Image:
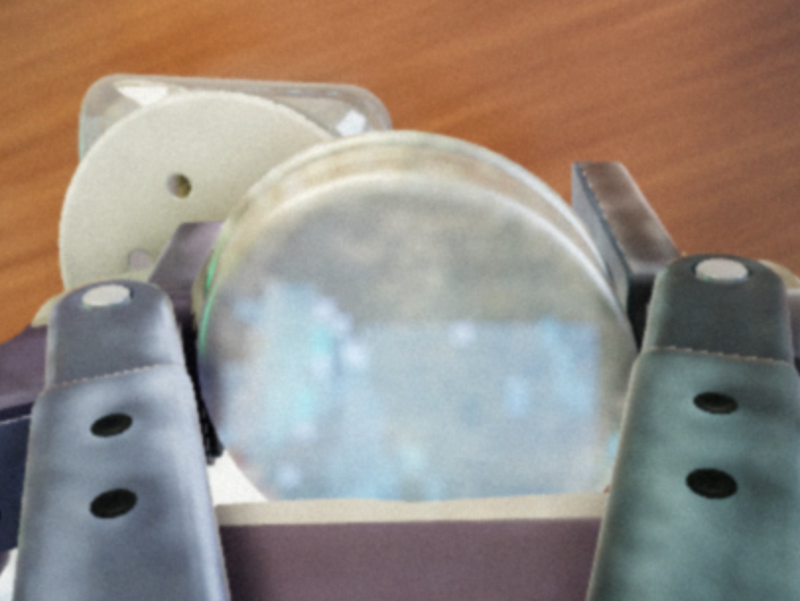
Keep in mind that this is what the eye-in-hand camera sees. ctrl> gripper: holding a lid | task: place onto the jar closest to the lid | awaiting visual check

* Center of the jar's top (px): (229, 264)
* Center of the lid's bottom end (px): (412, 334)
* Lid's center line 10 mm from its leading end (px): (413, 382)
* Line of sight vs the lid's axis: 29°

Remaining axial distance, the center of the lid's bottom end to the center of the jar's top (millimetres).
Can't tell exactly when looking along the axis: probably 9 to 22 mm. A side view would help.
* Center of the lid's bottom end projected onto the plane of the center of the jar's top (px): (405, 305)

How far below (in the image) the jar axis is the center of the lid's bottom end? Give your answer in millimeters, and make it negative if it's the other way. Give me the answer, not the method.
+5.1

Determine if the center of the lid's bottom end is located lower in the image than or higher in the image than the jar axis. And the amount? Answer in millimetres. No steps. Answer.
Lower, 5.1 mm

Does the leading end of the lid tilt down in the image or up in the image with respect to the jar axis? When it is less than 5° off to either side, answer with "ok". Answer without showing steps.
Up

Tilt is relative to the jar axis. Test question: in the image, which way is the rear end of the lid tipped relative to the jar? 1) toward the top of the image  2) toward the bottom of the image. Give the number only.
2

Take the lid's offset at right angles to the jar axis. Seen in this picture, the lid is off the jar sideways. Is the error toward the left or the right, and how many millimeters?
Toward the right, 21.4 mm

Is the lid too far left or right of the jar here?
right

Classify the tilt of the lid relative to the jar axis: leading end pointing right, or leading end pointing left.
Right

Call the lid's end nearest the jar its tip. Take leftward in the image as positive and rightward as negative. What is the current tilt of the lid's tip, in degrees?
-3°
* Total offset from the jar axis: 22.0 mm
